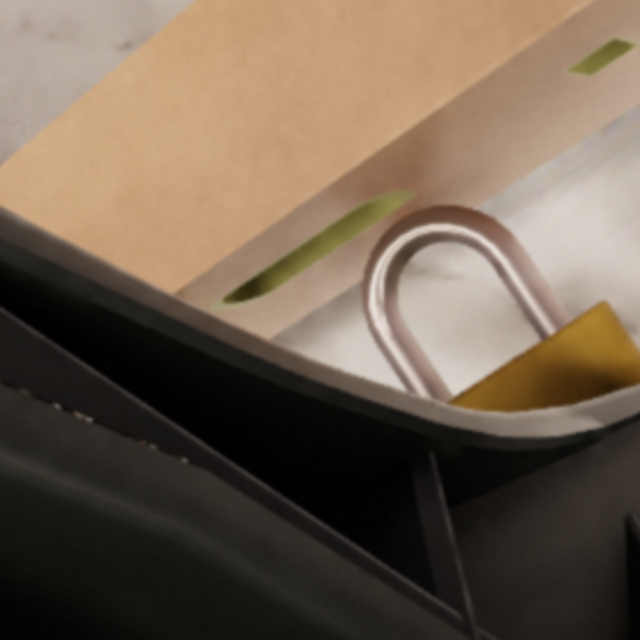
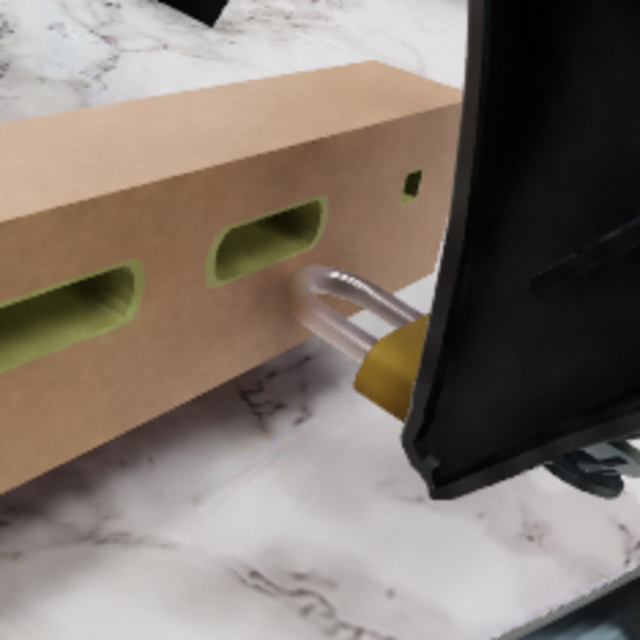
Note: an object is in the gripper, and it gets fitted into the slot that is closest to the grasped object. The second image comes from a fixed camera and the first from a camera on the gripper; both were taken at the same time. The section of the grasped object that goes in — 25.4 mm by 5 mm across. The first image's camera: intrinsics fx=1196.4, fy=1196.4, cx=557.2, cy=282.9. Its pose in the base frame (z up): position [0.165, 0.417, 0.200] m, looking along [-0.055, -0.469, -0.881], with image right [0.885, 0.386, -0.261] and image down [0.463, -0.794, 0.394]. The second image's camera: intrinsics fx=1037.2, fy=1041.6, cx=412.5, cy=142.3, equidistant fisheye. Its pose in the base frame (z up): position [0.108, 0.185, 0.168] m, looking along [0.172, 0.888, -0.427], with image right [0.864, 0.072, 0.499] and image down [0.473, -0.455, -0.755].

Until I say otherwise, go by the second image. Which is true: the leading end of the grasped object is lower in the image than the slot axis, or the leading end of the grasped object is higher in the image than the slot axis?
lower

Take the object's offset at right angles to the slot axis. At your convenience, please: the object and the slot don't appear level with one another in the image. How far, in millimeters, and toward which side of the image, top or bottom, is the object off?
Toward the bottom, 4 mm

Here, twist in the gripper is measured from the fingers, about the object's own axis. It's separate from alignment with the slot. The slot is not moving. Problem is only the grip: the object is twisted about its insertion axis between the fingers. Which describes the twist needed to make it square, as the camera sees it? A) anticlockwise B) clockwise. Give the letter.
A

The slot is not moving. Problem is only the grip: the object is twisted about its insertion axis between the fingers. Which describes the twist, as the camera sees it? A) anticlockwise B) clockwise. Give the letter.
B

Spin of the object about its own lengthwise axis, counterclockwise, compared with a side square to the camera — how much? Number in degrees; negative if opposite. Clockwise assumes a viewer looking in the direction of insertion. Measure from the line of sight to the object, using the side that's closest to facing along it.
24

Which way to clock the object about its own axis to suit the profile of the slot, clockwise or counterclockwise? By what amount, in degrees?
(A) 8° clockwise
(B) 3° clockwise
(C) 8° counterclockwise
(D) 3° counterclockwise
C

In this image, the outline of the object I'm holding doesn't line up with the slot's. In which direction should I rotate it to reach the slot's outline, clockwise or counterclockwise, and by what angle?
Counterclockwise, 8°.

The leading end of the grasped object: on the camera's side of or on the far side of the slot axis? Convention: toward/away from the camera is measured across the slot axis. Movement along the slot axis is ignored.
far side

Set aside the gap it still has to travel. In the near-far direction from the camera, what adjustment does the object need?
Move it nearer the camera.

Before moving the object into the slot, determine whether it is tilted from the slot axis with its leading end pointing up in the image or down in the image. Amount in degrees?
up, 7°

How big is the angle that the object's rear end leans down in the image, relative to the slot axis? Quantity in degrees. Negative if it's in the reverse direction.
7

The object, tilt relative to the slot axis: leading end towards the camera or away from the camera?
towards

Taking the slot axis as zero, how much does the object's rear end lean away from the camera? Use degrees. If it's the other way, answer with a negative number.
8

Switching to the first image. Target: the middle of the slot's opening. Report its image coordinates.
[310, 252]

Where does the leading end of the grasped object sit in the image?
[398, 220]

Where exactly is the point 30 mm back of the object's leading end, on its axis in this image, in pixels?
[520, 404]

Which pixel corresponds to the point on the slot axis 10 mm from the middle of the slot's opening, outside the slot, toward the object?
[341, 320]

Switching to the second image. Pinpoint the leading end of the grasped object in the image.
[294, 273]

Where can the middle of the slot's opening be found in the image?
[271, 239]

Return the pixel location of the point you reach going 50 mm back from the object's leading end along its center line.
[527, 421]

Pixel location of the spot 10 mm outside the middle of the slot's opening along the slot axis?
[317, 261]

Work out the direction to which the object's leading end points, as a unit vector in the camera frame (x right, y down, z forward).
[-0.82, -0.47, 0.33]

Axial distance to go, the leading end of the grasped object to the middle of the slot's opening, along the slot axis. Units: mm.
0 mm

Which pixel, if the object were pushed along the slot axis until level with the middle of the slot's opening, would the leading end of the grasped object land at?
[293, 272]

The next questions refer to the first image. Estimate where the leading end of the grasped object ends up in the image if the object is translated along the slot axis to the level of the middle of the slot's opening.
[397, 218]

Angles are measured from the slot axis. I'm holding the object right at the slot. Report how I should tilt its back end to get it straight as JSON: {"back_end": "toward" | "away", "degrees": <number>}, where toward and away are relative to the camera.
{"back_end": "toward", "degrees": 6}

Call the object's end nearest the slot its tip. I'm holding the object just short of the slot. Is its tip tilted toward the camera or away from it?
Toward the camera.
